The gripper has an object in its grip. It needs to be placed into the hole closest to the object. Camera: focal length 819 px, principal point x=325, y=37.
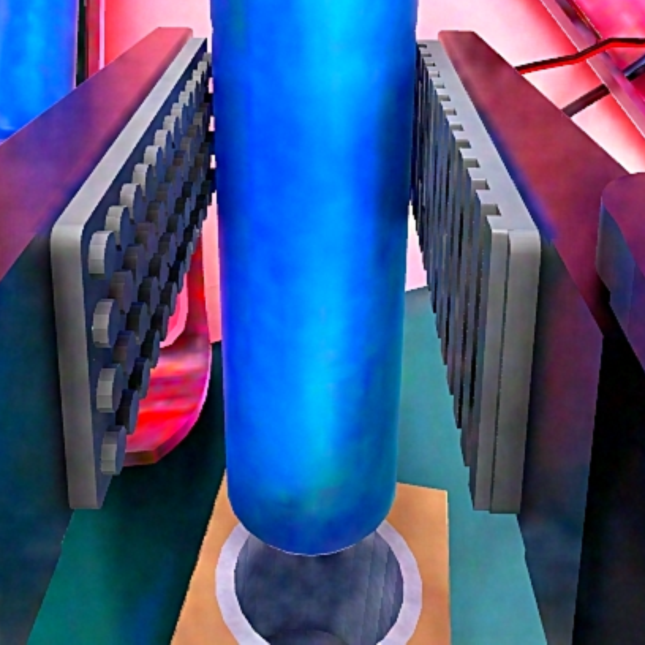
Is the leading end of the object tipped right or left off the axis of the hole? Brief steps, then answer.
Leading end at x=311, y=488
50 mm back along its center line: x=313, y=183
If it were straight, that would be at x=343, y=176
The difference has a component of 28.9 px left
At about 7.76 px/mm, that's 28.9 / 7.76 = 3.7 mm
Its rear end leans asin(3.7 / 50) = 4° that way, so its leading end points right
=> right
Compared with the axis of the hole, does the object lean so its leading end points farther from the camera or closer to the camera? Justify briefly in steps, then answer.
Leading end at x=311, y=488
50 mm back along its center line: x=313, y=183
If it were straight, that would be at x=343, y=176
The difference has a component of 8.8 px closer to the camera
At about 3.38 px/mm, that's 8.8 / 3.38 = 2.6 mm
Its rear end leans asin(2.6 / 50) = 3° that way, so its leading end points farther from the camera
=> farther
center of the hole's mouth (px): x=319, y=576
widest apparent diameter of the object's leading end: 163 px
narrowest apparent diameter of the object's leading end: 137 px
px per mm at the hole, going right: 6.6
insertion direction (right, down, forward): [-0.09, 0.96, 0.27]
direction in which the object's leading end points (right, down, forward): [-0.01, 0.95, 0.31]
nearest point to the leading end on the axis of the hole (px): x=328, y=492
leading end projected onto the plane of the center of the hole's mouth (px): x=303, y=572
